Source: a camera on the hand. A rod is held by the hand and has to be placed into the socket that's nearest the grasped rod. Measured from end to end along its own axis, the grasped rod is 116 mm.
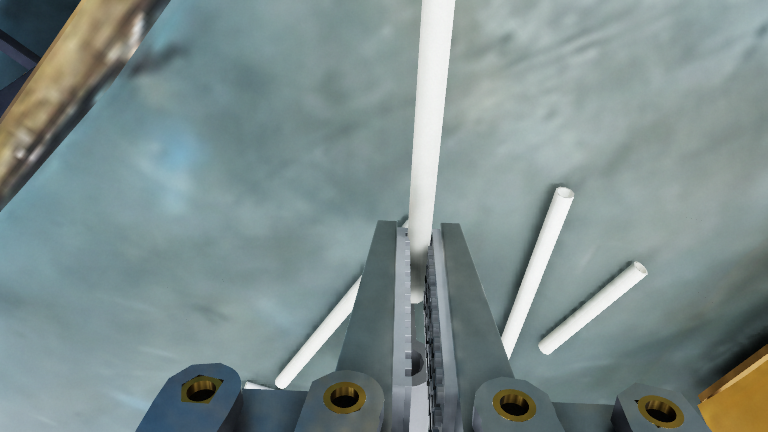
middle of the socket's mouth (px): (407, 361)
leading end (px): (414, 295)
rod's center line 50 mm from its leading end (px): (427, 136)
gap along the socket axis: 33.0 mm
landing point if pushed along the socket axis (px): (408, 371)

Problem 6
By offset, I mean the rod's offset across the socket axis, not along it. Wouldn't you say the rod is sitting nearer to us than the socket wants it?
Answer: Yes

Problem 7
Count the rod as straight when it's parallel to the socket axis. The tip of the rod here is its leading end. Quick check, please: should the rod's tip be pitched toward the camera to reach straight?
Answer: Yes

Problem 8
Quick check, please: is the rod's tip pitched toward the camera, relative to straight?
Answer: No
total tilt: 4 deg
